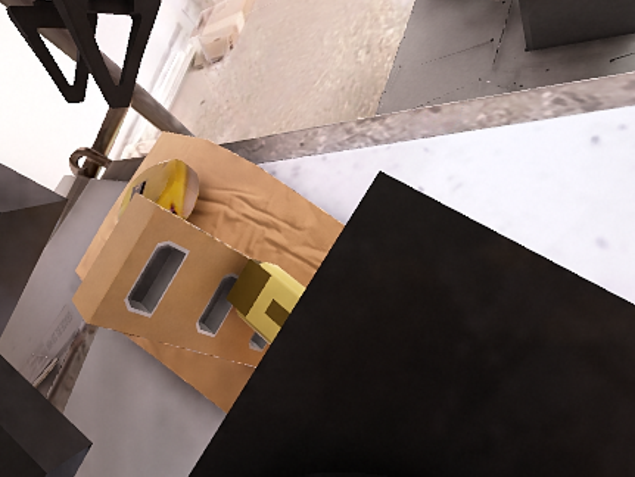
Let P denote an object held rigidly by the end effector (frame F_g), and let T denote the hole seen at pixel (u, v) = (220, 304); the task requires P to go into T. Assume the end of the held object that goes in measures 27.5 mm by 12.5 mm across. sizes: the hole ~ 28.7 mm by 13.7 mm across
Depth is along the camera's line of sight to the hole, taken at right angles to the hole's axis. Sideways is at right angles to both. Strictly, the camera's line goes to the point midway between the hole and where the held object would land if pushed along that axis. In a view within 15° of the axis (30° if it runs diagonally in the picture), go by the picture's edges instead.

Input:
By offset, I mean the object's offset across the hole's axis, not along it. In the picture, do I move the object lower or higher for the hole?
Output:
Move it lower in the picture.

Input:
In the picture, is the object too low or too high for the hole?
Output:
It's too high in the picture.

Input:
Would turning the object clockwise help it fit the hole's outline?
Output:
Yes.

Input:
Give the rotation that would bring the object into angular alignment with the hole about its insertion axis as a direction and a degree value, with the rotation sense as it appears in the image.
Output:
clockwise 7 deg

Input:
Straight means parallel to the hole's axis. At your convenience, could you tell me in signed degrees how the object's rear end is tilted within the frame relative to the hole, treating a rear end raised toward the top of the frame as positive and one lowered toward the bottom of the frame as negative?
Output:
-5°

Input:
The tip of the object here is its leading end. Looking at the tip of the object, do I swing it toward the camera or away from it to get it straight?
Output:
Away
